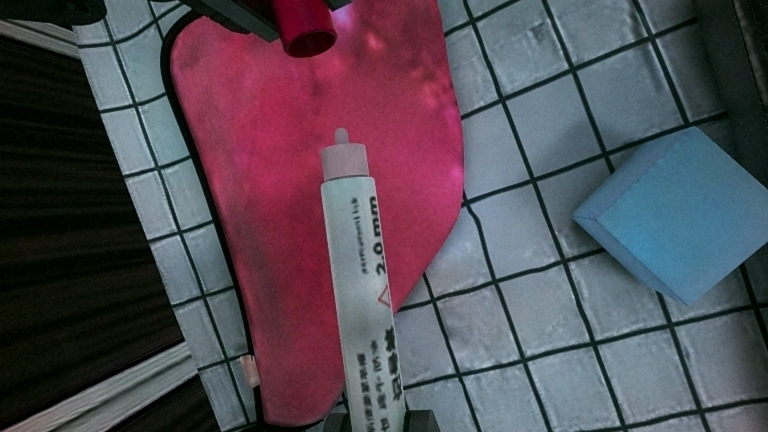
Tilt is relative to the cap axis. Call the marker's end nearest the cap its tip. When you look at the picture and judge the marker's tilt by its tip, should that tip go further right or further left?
The tip should go further left.
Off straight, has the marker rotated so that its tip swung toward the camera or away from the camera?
Away from the camera
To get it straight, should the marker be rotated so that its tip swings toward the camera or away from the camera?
Toward the camera
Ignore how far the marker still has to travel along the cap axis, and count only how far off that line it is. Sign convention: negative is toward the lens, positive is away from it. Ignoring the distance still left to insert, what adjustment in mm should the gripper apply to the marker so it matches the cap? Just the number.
4.5
